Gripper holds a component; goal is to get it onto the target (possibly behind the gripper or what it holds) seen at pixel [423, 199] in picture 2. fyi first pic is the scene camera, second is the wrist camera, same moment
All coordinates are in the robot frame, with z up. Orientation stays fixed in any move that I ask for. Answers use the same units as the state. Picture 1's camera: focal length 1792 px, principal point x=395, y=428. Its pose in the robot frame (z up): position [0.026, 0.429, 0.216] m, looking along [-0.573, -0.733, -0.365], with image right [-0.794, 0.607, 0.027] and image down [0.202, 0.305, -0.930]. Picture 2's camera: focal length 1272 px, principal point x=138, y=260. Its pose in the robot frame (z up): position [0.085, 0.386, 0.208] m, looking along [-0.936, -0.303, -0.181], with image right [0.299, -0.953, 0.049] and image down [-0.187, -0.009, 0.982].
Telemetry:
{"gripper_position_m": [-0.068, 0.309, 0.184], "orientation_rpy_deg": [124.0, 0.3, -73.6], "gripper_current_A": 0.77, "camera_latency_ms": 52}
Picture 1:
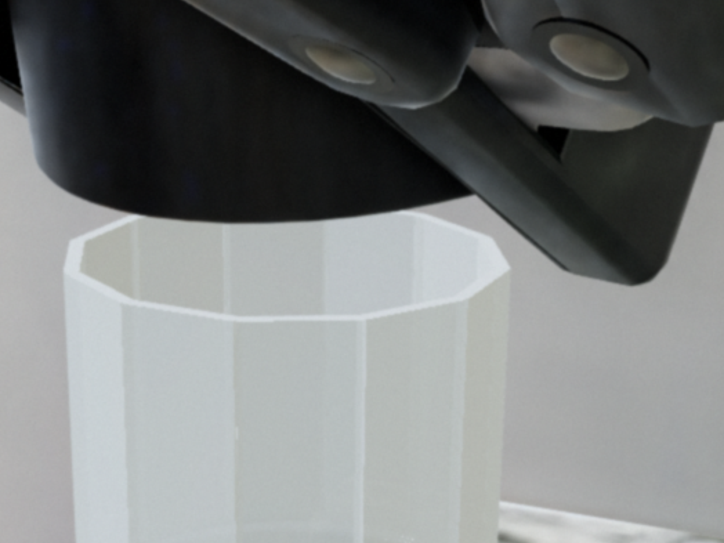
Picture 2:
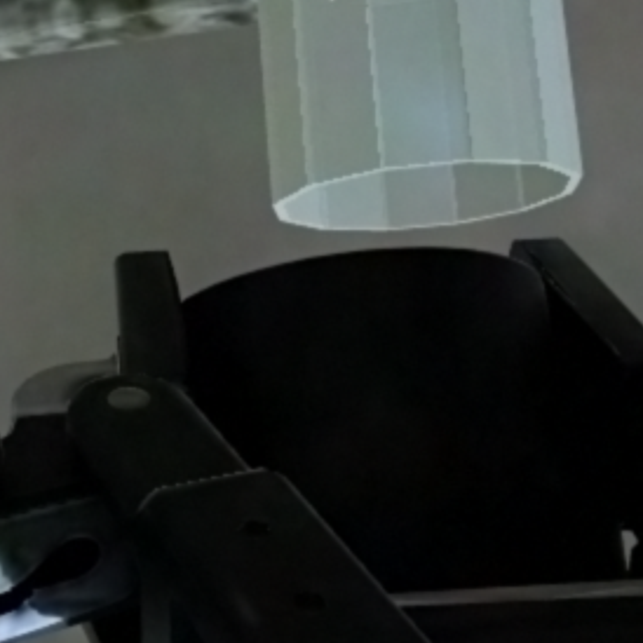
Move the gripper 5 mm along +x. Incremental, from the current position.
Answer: [0.005, 0.000, 0.000]
